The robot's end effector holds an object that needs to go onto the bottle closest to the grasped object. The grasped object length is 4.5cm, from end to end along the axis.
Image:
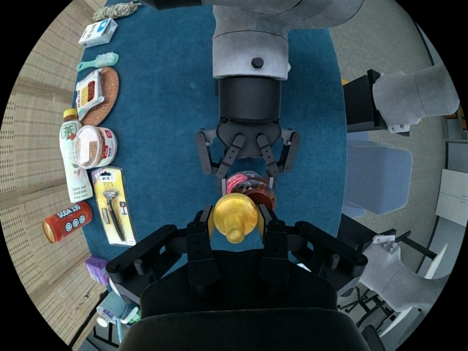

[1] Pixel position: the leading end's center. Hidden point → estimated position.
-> (235, 212)
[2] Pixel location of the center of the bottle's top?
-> (256, 208)
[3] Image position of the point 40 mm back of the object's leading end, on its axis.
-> (235, 231)
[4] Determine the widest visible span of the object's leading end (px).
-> 42 px
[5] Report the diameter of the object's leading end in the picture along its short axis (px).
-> 39 px
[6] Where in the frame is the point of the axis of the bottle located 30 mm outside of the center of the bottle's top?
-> (262, 219)
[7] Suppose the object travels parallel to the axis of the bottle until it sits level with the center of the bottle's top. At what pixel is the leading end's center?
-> (234, 208)
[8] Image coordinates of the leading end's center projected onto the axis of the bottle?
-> (258, 213)
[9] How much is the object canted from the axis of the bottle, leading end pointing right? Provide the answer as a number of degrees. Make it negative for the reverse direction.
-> 3
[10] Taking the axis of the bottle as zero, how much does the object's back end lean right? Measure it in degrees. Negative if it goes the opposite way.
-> -3
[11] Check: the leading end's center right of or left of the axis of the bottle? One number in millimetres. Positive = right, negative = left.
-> -21.6
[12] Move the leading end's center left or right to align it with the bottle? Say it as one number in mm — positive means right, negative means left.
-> 21.6
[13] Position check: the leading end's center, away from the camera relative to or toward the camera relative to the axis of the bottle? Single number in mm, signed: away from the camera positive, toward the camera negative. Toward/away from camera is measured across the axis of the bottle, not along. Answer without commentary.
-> -9.0
